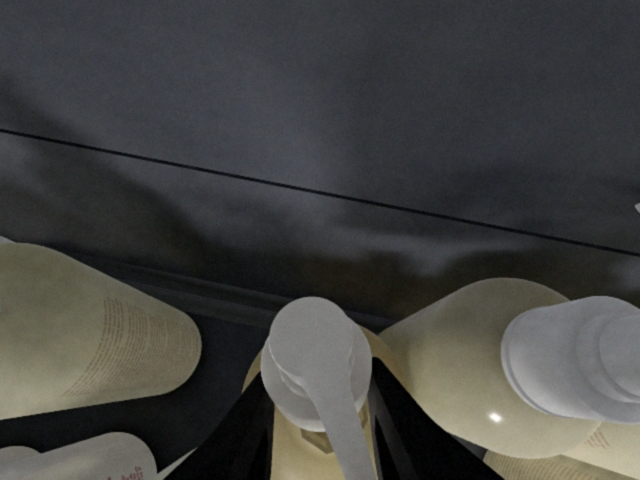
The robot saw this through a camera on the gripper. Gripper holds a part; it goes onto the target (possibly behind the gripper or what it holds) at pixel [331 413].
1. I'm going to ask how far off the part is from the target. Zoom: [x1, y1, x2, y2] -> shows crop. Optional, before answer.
[160, 230, 410, 480]
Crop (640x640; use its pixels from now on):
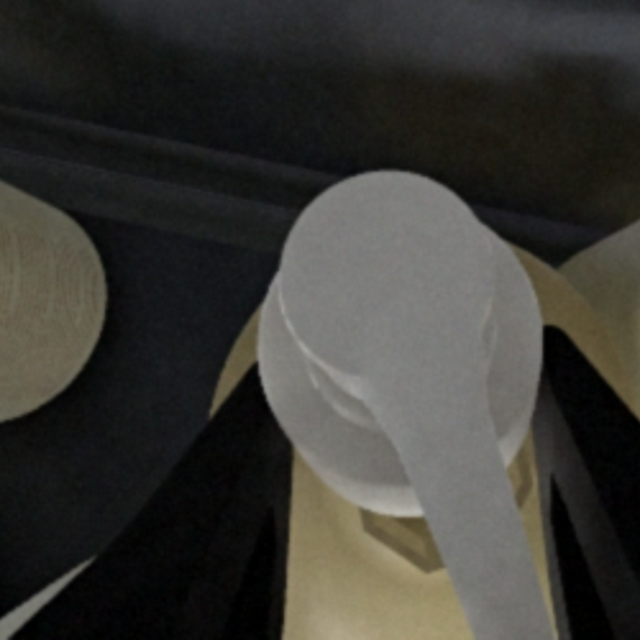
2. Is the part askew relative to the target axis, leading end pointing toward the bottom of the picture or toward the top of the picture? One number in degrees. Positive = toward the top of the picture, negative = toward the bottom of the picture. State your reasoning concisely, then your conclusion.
Leading end at (409, 377)
30 mm back along its center line: (392, 302)
If it were straight, that would be at (419, 381)
The difference has a component of 78.9 px toward the top of the picture
At about 11.72 px/mm, that's 78.9 / 11.72 = 6.7 mm
Its back end leans asin(6.7 / 30) = 13° that way, so its leading end points toward the bottom of the picture
Answer: -13
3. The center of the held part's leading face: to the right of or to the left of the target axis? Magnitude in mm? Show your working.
Leading end at (409, 377), target at (440, 468)
Gap along the axis ≈ 15.8 mm
Pushed straight on, it lands at (405, 375)
Its miss has a component of 34.0 px to the left
Scale that way ≈ 7.65 px/mm
Offset = 34.0 / 7.65 = 4.4 mm
Answer: 4.4 mm left
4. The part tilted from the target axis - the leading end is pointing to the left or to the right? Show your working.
Leading end at (409, 377)
30 mm back along its center line: (392, 302)
If it were straight, that would be at (419, 381)
The difference has a component of 26.6 px to the left
At about 11.15 px/mm, that's 26.6 / 11.15 = 2.4 mm
Its back end leans asin(2.4 / 30) = 5° that way, so its leading end points to the right
Answer: Right
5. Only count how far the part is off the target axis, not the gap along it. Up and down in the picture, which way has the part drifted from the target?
Up
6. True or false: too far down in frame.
False
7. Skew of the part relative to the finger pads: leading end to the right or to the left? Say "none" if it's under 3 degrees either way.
none
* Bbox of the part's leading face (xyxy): [285, 255, 535, 516]
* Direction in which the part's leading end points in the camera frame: [0.05, 0.53, 0.85]
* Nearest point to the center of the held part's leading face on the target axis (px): (448, 482)
